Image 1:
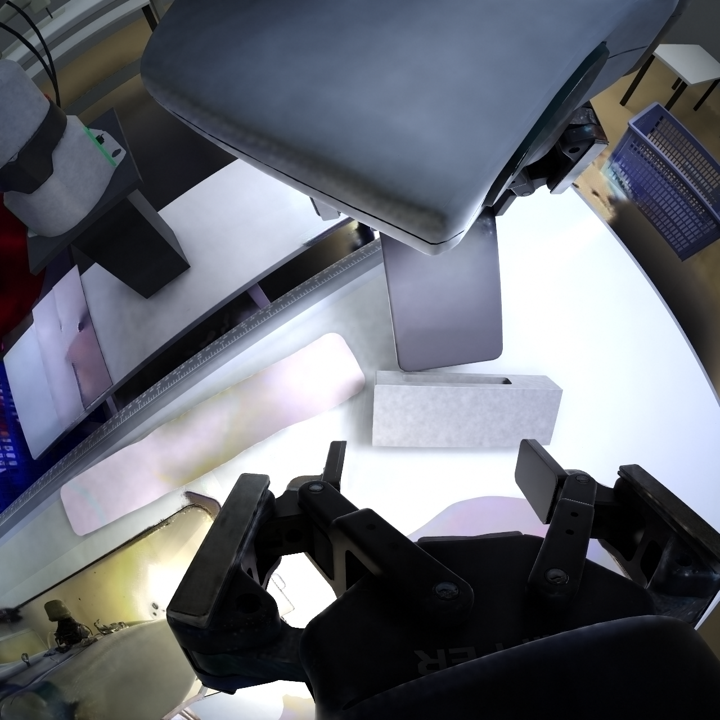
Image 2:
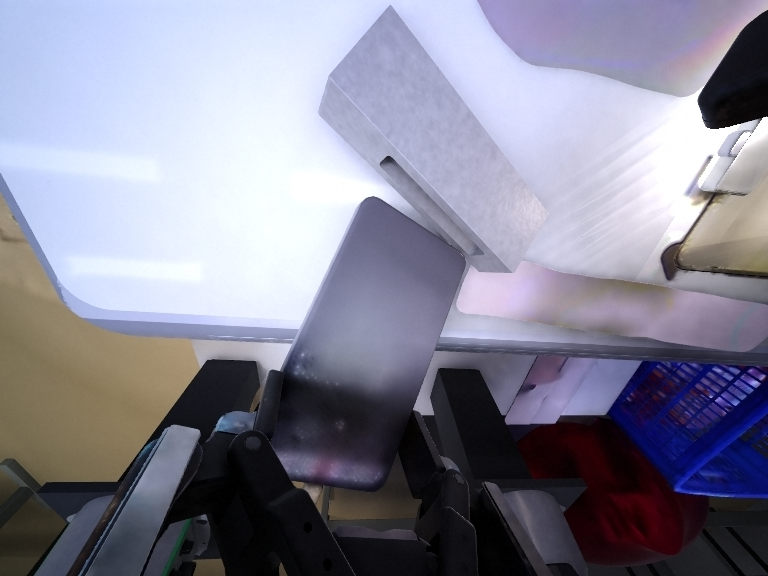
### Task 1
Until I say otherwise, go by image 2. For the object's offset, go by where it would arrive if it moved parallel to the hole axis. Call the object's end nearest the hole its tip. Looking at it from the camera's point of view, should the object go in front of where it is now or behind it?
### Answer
front

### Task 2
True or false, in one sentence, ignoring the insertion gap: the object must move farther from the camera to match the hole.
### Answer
False, it must not move farther from the camera.

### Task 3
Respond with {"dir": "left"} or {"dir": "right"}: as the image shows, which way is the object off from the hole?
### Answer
{"dir": "left"}

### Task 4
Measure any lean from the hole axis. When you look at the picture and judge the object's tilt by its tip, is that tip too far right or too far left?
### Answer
The tip is too far left.

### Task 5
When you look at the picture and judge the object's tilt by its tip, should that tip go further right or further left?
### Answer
The tip should go further right.
